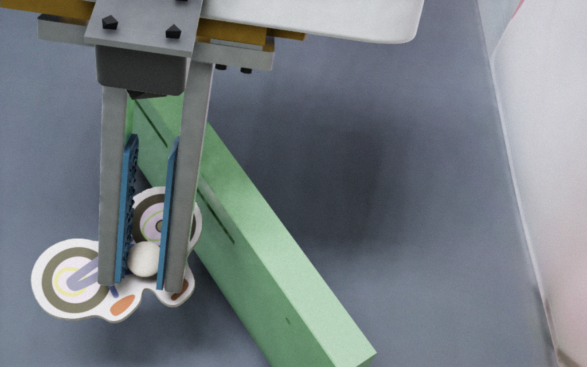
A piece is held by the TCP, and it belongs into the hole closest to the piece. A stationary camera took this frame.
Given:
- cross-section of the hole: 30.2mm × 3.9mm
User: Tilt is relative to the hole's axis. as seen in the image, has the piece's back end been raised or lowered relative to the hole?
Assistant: it's been lowered.
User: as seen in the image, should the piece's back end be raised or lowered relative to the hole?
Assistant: it should be raised.
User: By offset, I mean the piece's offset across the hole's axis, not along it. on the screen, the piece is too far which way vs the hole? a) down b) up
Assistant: b
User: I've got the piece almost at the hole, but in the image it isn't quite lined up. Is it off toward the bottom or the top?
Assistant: top
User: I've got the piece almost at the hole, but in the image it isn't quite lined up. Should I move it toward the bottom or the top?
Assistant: bottom
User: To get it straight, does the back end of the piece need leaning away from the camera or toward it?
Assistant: Toward the camera
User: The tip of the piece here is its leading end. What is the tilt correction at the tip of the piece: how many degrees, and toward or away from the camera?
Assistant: 3° away from the camera
